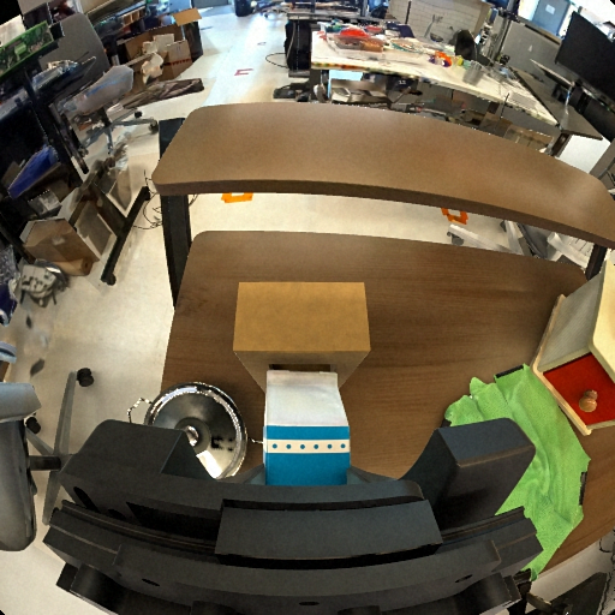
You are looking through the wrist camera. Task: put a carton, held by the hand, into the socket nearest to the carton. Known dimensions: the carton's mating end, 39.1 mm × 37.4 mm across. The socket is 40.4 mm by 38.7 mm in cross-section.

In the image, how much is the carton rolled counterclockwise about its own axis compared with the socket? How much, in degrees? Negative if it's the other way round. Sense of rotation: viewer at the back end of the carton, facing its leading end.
-7.3
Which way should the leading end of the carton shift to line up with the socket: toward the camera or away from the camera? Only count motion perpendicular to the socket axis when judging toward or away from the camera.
away
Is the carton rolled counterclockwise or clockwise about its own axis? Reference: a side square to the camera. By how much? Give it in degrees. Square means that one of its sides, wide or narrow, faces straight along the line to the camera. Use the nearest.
8.0° clockwise
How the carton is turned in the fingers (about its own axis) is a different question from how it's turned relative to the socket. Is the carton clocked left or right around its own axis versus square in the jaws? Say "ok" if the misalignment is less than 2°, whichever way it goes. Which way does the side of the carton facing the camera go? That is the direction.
right
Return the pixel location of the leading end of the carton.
(302, 371)
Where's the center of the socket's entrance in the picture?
(302, 371)
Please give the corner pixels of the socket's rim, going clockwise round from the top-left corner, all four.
(266, 364), (338, 363), (331, 377), (272, 377)
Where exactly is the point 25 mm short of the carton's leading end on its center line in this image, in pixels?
(302, 417)
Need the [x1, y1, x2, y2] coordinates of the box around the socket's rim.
[266, 363, 338, 377]
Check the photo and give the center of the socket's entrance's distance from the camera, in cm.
18.7 cm
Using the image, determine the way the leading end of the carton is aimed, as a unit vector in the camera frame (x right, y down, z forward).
[-0.01, -0.91, 0.41]
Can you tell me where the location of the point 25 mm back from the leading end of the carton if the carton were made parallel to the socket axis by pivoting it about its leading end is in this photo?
(302, 417)
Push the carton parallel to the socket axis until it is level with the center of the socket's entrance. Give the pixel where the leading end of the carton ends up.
(302, 361)
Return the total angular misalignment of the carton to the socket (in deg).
0.4
